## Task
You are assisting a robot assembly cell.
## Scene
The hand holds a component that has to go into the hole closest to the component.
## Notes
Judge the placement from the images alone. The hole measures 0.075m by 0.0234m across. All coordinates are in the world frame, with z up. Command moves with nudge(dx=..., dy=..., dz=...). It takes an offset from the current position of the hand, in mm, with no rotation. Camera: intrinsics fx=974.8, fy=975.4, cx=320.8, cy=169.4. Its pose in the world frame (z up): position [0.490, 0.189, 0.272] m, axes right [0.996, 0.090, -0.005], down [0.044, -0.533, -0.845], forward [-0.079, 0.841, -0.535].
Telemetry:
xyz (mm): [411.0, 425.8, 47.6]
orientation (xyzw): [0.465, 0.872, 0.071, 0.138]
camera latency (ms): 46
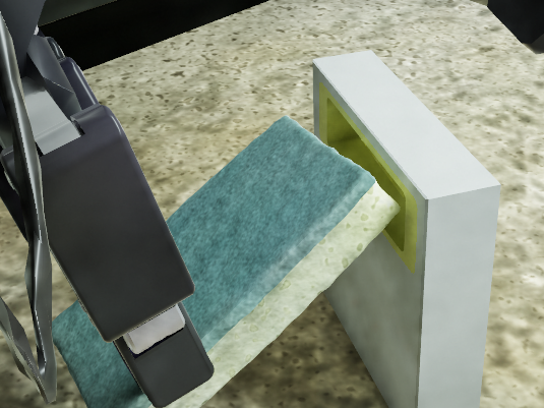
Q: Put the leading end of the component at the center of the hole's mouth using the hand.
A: nudge(dx=7.2, dy=4.7, dz=-7.5)
